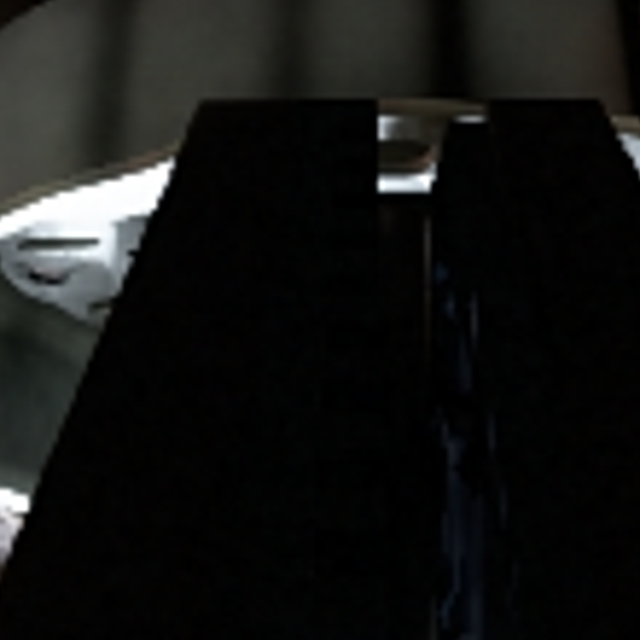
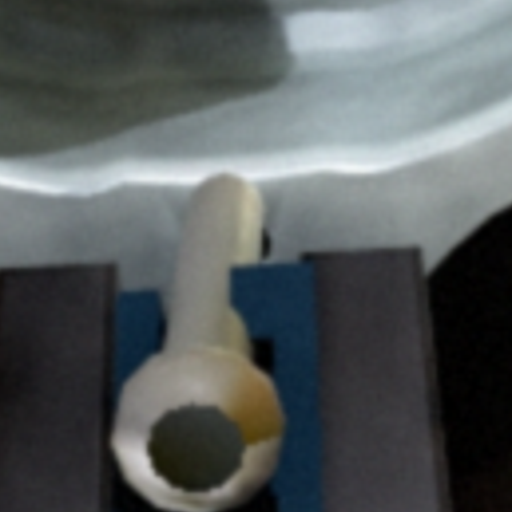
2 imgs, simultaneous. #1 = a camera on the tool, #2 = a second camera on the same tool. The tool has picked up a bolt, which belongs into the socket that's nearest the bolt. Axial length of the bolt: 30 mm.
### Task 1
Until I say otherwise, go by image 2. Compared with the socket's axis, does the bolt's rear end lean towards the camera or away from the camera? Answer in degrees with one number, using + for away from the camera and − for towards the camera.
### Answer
1
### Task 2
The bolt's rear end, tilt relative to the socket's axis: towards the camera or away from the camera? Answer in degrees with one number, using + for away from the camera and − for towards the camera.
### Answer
1
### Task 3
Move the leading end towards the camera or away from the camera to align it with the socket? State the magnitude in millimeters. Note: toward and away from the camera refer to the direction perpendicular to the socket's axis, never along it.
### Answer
Away, 3 mm
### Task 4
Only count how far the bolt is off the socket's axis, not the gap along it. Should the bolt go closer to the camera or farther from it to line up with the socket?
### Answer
Farther
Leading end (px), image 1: (393, 213)
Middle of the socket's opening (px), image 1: (396, 158)
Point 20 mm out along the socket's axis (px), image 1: (402, 483)
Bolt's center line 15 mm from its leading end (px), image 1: (395, 447)
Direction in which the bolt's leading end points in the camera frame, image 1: [0.02, -0.89, 0.45]
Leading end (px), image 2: (225, 205)
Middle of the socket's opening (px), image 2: (228, 246)
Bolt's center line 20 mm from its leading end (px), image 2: (207, 351)
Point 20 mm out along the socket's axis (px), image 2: (208, 390)
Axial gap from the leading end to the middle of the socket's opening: 2 mm
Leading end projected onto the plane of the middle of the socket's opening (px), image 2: (227, 193)
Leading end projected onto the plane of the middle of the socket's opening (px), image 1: (392, 185)
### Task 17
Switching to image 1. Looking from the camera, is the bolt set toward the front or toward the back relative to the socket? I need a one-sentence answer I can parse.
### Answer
It is set toward the back.
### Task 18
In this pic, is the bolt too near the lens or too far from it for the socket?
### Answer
Too far
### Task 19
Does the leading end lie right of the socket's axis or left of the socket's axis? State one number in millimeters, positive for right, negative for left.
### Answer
0
